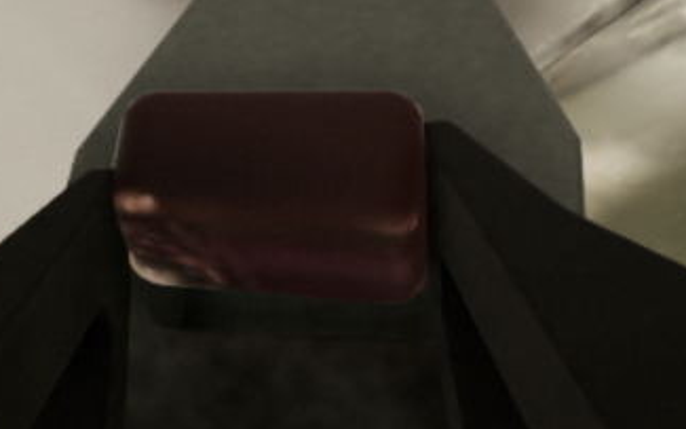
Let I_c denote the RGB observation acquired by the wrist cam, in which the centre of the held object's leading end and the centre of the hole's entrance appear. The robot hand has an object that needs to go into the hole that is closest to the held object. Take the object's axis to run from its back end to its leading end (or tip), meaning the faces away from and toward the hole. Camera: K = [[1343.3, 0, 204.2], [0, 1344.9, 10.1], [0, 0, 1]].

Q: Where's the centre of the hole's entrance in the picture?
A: (298, 271)
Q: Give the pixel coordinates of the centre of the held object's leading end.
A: (282, 239)
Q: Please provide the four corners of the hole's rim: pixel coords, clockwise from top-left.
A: (165, 211), (455, 208), (450, 339), (139, 333)
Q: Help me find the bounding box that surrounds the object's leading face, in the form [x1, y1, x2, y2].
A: [137, 174, 428, 310]
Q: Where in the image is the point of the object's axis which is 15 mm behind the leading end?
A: (254, 180)
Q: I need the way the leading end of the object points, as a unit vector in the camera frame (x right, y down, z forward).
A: [0.24, 0.53, 0.81]
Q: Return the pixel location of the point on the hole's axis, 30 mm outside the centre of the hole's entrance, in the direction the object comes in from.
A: (238, 102)
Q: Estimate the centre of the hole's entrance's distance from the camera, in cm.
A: 15.3 cm
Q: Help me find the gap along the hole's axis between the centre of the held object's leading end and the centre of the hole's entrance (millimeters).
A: 4
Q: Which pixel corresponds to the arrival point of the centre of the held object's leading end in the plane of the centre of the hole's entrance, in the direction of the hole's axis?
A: (288, 257)
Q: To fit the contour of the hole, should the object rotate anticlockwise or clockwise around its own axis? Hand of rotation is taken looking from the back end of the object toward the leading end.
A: anticlockwise
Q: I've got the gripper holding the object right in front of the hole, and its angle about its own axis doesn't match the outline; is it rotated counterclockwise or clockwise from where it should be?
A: It's rotated 2° clockwise from where it should be.
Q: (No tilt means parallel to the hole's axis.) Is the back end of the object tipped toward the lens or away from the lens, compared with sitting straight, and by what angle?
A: Toward the lens, 10°
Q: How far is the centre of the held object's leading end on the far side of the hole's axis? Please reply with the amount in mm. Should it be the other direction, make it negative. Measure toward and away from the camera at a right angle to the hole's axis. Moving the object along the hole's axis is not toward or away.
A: 2
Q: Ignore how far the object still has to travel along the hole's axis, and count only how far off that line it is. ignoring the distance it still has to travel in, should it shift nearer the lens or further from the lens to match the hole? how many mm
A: nearer the lens, 2 mm
